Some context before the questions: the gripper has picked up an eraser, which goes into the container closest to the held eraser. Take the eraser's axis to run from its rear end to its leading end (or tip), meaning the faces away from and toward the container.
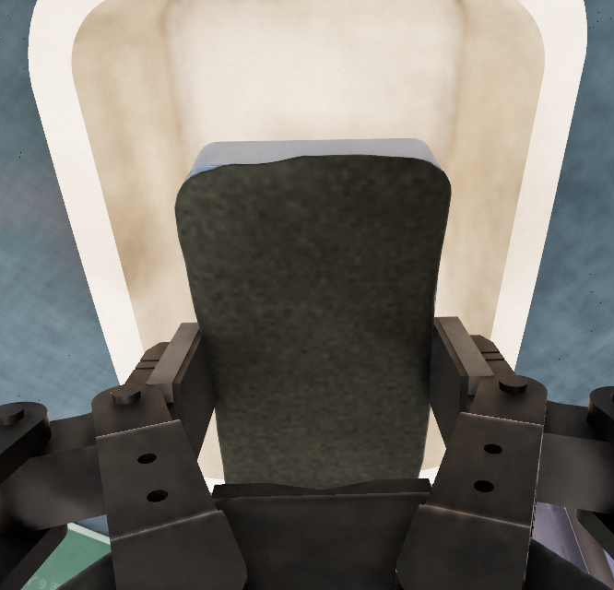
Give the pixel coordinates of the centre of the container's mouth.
(317, 300)
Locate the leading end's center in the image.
(320, 331)
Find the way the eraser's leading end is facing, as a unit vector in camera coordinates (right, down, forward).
[-0.04, -0.55, 0.84]
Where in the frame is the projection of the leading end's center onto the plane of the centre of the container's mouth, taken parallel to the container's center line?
(320, 315)
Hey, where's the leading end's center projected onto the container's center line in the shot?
(317, 316)
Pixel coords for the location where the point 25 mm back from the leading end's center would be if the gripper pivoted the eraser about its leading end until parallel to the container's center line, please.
(320, 401)
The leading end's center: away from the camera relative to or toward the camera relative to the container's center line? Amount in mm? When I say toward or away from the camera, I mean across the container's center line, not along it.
away, 5.5 mm
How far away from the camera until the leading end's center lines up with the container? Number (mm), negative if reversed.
-5.5
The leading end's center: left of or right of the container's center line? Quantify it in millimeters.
right, 0.7 mm
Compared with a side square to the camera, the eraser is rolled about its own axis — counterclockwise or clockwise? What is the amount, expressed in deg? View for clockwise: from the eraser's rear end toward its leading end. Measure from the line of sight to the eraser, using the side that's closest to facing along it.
0 degrees
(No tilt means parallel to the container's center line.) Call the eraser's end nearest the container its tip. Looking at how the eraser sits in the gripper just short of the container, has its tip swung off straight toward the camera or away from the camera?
Its tip has swung 5° away from the camera.
